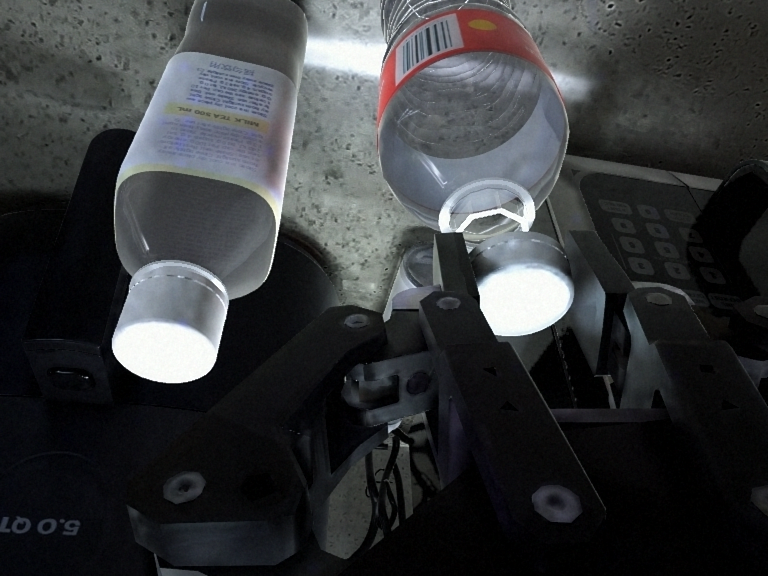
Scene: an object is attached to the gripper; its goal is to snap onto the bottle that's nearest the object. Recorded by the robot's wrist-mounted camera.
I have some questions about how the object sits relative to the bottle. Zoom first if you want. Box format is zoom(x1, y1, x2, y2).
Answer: zoom(400, 120, 630, 350)
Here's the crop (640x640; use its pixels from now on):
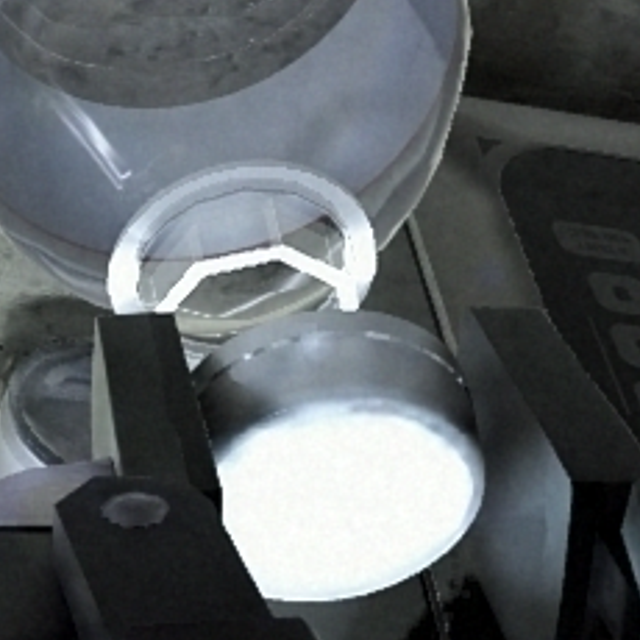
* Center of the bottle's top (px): (254, 333)
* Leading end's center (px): (314, 420)
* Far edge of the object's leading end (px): (335, 518)
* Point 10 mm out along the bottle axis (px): (268, 398)
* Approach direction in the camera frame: [-0.02, -0.72, 0.70]
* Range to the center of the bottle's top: 18.9 cm
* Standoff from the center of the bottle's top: 20.4 mm
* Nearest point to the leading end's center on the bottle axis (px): (284, 473)
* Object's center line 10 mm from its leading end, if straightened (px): (332, 497)
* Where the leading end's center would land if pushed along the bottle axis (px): (280, 280)
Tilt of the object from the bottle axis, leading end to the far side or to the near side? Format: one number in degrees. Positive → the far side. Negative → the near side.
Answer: 0.3
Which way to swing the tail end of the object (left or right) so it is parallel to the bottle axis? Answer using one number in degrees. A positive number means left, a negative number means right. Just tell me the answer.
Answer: -0.6
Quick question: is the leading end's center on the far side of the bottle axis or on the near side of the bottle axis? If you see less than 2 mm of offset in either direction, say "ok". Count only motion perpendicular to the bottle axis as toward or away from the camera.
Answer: Near side
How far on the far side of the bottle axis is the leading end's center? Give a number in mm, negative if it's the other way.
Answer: -6.3
